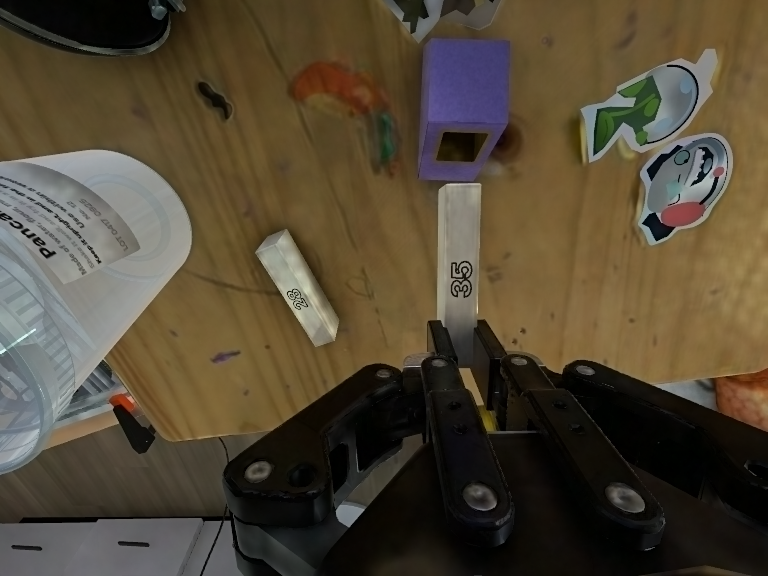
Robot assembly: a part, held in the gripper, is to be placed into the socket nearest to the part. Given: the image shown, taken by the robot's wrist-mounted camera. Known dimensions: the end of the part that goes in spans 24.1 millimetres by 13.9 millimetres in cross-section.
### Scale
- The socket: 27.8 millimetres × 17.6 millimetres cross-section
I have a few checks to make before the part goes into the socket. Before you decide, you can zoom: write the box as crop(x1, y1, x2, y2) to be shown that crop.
crop(280, 70, 640, 430)
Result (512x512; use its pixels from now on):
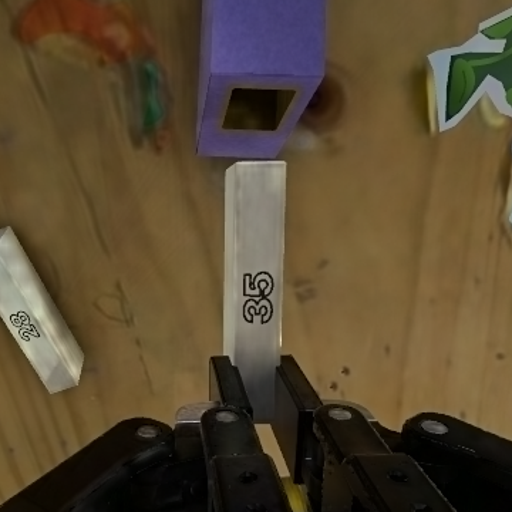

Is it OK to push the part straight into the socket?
No. Tilt the part's tail end 14° nearer to the camera, pivoting on its leading end. Shift the part 4.0 mm further from the camera. Then slide it straight in.

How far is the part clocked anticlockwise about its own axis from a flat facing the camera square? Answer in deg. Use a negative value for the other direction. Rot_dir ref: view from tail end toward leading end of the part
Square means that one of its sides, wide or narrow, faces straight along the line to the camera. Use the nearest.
-9
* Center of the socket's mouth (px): (256, 111)
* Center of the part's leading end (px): (253, 165)
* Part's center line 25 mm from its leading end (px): (252, 251)
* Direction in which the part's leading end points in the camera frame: [-0.01, -0.99, -0.17]
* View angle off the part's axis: 85°
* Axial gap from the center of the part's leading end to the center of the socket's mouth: 18.1 mm
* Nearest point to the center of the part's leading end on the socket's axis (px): (254, 169)
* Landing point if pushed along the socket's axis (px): (255, 105)
